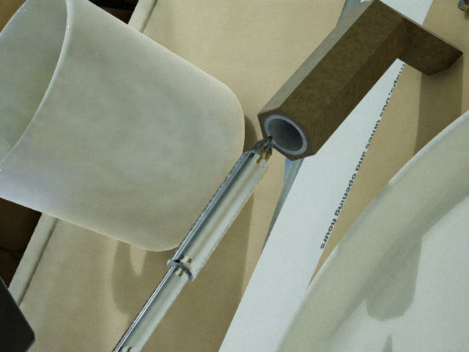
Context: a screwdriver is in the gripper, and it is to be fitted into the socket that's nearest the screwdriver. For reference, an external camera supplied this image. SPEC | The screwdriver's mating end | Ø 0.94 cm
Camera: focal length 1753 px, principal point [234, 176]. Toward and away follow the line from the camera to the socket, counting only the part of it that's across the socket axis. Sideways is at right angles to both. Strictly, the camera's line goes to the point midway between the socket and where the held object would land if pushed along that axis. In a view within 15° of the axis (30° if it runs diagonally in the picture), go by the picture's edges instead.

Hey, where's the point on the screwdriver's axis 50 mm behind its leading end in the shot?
[193, 252]

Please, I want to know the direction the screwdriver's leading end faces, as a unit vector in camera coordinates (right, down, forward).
[0.47, -0.69, 0.55]

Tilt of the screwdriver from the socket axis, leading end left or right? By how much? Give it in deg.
left, 6°

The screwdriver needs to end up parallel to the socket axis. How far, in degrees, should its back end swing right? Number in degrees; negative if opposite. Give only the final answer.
-6

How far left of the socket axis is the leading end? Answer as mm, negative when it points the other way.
2.7

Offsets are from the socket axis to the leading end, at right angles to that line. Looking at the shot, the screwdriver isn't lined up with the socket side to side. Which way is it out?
Left

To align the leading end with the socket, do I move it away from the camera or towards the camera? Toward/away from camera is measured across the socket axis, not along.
away

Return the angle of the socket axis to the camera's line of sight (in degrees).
54°

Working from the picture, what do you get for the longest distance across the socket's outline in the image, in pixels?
41 px

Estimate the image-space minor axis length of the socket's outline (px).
24 px

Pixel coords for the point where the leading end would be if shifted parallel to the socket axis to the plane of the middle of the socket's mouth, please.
[281, 125]

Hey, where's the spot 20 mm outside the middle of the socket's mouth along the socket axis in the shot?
[250, 175]

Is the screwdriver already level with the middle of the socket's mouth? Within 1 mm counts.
no

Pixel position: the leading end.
[272, 136]

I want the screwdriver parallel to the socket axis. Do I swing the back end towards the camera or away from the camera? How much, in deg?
0°

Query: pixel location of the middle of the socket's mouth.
[285, 134]
